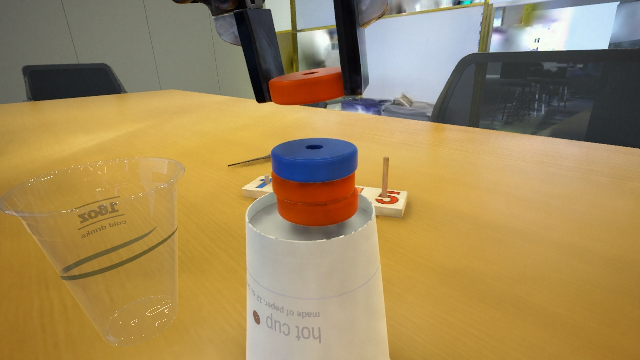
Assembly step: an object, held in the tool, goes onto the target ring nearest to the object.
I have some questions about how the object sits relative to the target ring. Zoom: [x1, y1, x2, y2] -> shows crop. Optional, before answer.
[260, 30, 410, 180]
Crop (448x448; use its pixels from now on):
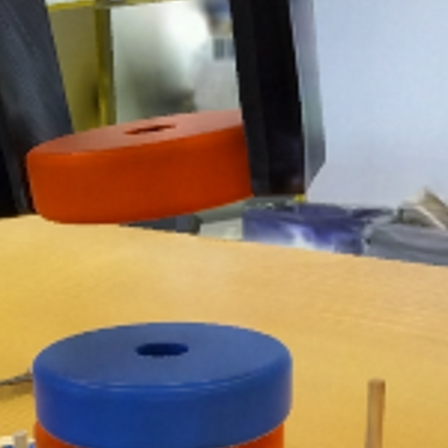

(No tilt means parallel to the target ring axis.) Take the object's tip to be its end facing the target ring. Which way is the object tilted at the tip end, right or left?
Right

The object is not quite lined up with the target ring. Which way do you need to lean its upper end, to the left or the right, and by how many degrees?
To the right, 7°

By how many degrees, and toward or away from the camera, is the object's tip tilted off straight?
3 degrees, away from the camera.

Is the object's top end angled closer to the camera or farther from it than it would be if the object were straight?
It's angled closer to the camera.

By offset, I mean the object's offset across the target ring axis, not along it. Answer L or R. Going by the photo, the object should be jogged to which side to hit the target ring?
L

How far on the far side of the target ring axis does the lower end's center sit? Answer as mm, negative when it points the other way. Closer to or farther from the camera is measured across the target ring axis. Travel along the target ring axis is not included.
+13.4

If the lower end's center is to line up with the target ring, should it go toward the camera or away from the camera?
Toward
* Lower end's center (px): (161, 197)
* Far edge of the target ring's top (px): (160, 319)
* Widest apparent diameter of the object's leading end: 251 px
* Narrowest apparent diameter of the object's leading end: 41 px
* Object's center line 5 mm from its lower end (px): (155, 163)
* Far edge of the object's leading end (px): (159, 179)
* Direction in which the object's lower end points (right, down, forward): [0.15, 0.91, 0.40]
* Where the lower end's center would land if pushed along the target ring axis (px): (166, 326)
